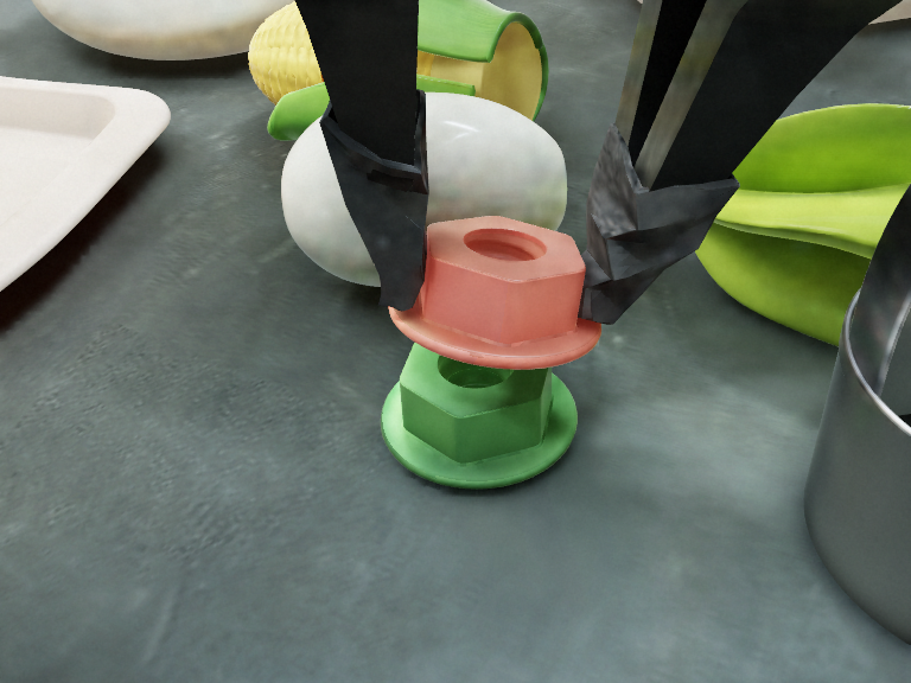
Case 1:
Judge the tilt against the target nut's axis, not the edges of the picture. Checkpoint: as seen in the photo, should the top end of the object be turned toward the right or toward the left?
left
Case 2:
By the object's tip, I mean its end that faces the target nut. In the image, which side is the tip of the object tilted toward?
Left
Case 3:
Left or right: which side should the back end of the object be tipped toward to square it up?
Left
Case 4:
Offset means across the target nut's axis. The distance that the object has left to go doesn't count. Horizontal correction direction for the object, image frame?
left
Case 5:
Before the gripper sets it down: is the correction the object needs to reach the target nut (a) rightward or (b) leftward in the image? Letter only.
b
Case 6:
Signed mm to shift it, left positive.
3.1 mm
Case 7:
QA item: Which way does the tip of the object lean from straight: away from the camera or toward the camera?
The tip leans 11° toward the camera.
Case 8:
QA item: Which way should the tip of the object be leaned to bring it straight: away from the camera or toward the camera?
The tip should be leaned 11° away from the camera.
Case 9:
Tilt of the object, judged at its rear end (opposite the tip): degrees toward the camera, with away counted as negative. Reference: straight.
-11°
